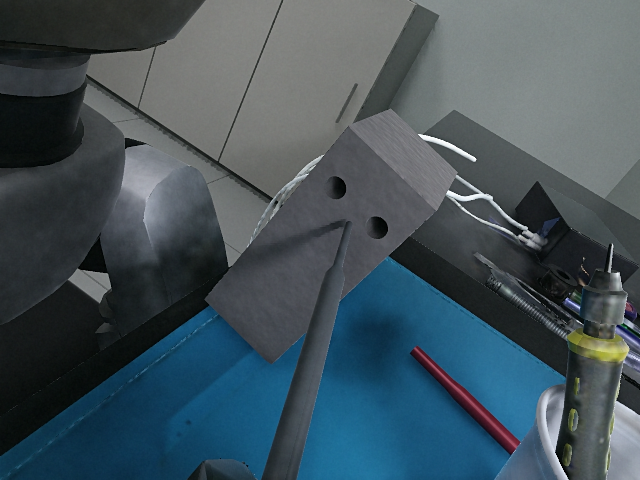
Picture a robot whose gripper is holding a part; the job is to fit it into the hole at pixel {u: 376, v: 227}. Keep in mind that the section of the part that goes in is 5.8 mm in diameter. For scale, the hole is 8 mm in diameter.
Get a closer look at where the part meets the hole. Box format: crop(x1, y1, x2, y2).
crop(300, 180, 420, 300)
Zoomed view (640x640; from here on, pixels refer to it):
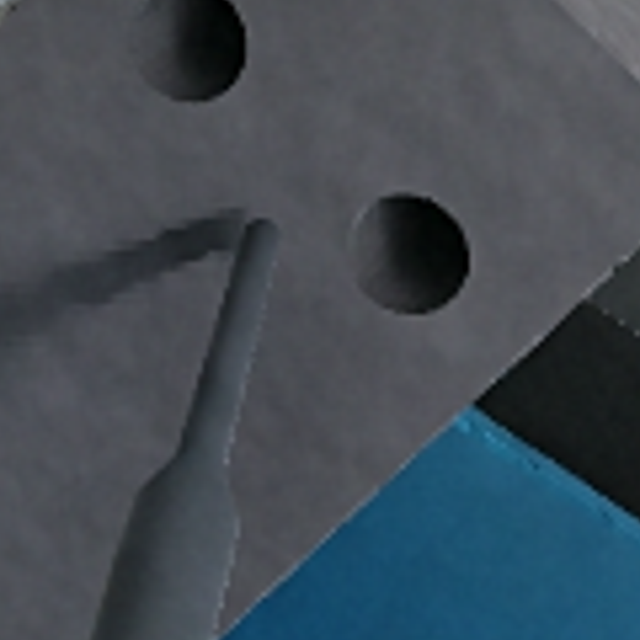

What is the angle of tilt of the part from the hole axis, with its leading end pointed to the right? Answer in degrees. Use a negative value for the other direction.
-11

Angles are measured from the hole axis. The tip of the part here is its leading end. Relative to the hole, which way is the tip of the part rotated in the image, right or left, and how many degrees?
Left, 11 degrees

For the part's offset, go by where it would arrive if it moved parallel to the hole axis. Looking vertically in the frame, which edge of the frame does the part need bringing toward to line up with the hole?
The bottom edge

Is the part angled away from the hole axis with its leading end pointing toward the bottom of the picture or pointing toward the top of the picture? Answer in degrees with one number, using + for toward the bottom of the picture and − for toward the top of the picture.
-8

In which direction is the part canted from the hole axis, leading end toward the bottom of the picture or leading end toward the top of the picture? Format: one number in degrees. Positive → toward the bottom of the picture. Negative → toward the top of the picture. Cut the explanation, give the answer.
-8
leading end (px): [262, 235]
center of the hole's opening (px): [407, 254]
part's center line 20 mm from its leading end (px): [218, 395]
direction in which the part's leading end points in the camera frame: [0.17, -0.47, 0.86]
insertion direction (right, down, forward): [0.36, -0.33, 0.87]
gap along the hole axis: 4 mm
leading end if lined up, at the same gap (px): [390, 274]
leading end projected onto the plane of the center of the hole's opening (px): [281, 217]
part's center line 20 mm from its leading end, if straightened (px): [151, 343]
